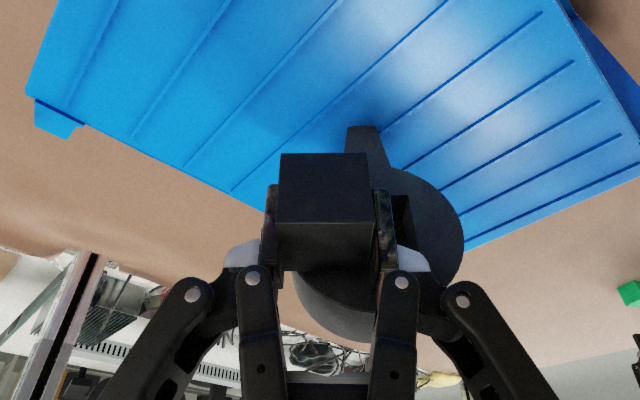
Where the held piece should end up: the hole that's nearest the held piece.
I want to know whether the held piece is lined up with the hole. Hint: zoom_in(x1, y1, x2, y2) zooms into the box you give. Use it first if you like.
zoom_in(120, 30, 490, 400)
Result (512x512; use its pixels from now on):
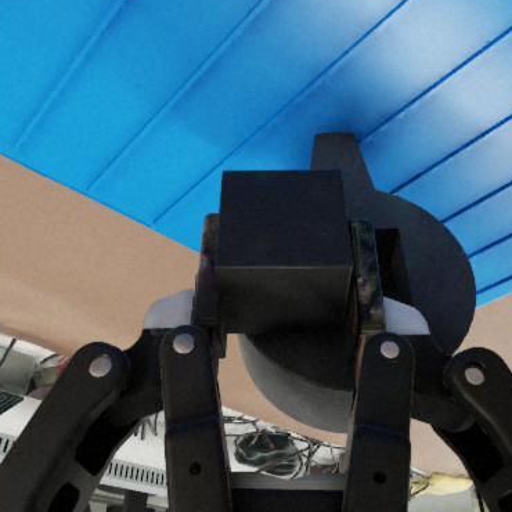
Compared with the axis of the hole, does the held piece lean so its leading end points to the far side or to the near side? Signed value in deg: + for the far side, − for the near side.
0
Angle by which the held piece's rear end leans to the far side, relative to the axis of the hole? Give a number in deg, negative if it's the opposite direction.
0
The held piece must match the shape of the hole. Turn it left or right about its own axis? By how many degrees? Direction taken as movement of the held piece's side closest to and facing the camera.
0°
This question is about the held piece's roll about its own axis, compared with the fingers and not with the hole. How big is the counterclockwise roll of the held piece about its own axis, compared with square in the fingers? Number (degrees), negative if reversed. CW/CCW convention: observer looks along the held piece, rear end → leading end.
+1
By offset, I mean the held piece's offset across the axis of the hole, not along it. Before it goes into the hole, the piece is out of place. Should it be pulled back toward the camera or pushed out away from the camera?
Pushed out
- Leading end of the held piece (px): (282, 285)
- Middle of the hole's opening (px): (350, 273)
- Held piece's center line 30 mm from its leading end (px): (282, 226)
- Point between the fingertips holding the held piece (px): (282, 232)
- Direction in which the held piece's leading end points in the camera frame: [0.01, 0.63, 0.78]
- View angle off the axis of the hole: 35°
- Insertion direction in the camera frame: [0.04, 0.62, 0.78]
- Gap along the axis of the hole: 2.0 mm
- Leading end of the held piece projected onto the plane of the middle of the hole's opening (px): (283, 288)
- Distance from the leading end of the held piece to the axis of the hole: 23.1 mm
